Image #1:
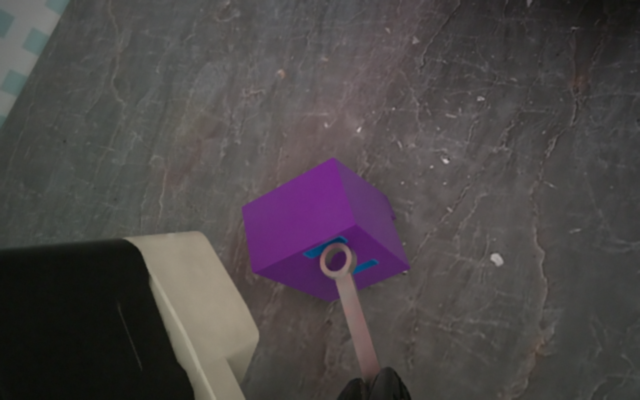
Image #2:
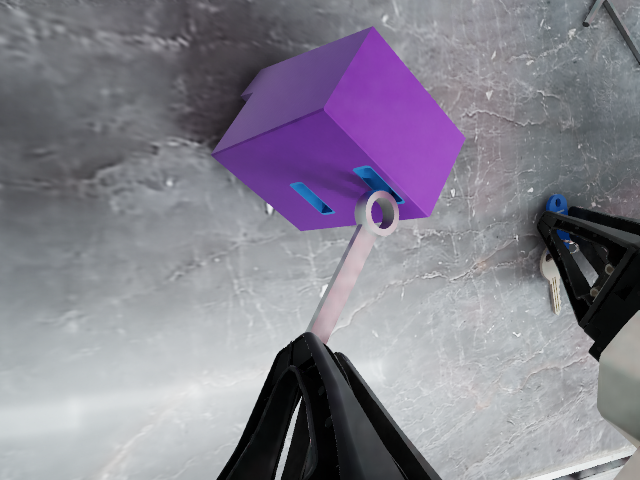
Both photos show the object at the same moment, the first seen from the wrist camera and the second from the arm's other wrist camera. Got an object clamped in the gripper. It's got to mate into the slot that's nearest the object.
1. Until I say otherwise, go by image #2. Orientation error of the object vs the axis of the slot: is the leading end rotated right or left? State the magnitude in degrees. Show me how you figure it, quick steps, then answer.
Leading end at [386, 195]
50 mm back along its center line: [328, 316]
If it were straight, that would be at [325, 315]
The difference has a component of 2.9 px right
At about 3.07 px/mm, that's 2.9 / 3.07 = 0.9 mm
Its back end leans asin(0.9 / 50) = 1° that way, so its leading end points left
=> 1° left

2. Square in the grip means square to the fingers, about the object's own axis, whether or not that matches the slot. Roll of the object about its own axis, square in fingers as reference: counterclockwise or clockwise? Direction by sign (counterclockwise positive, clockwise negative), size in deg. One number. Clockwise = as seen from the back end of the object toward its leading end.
-1

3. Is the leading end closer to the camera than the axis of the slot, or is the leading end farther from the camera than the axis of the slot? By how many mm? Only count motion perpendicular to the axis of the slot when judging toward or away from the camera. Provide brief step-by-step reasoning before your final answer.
Image #2: leading end at [386, 195], slot at [379, 186]
Image #1: leading end at [333, 245], slot at [325, 247]
Let g be the gap along the axis, d the offset away from image #2's camera, and s the offset to the right in image #2
s ≈ 3.7 mm
In image #2 it looks 1.7 mm out along the axis: 0.87 g + 0.5 d - 0.01 s = 1.7
In image #1 it looks 3.9 mm across the axis (right is positive): 0.82 d + 0.57 s = 3.9
Solving: g = 0.7 mm, d = 2.2 mm
=> 2.2 mm farther

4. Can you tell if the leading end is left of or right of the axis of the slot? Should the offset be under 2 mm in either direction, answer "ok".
right
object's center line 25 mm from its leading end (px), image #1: [348, 294]
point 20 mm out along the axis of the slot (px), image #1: [336, 286]
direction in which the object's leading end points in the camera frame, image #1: [-0.25, -0.81, 0.53]
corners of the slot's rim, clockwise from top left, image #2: [354, 170], [369, 167], [403, 201], [387, 203]
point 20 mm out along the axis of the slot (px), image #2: [355, 231]
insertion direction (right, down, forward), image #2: [0.44, -0.82, 0.37]
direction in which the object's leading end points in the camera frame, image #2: [0.43, -0.83, 0.37]
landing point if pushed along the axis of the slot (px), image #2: [386, 193]
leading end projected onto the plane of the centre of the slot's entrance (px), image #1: [333, 243]
